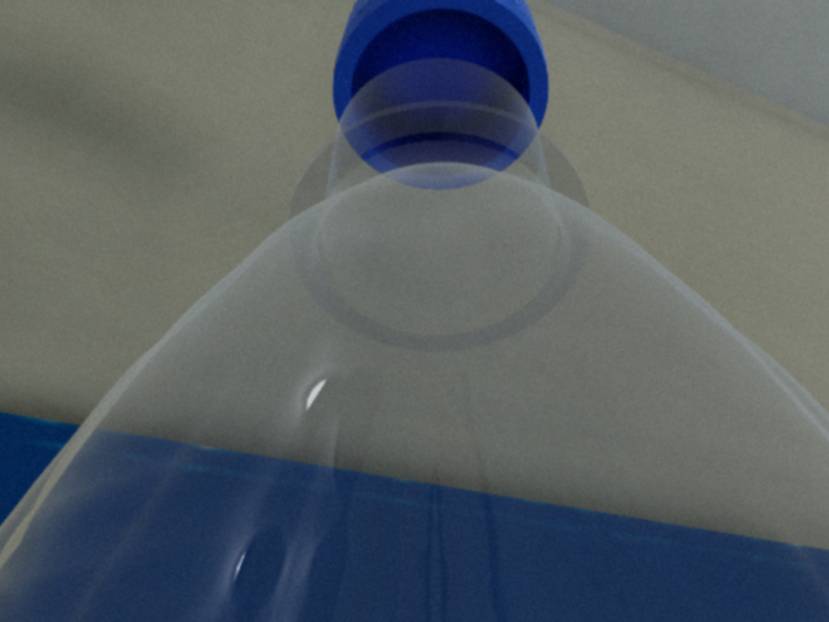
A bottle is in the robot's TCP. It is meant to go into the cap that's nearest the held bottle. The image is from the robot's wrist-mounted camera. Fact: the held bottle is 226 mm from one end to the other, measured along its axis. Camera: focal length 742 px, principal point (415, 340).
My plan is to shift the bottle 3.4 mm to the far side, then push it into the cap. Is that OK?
Yes. It's already straight, so go ahead.
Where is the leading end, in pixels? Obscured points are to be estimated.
(436, 157)
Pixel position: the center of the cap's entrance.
(440, 99)
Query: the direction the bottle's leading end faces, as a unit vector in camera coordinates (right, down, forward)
[0.00, -0.71, 0.71]
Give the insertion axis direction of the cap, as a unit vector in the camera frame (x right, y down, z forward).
[0.02, -0.72, 0.70]
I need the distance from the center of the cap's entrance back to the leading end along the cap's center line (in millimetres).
21.2
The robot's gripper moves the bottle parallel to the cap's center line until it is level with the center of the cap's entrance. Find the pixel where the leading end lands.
(436, 76)
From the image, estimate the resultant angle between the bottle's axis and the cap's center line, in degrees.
1
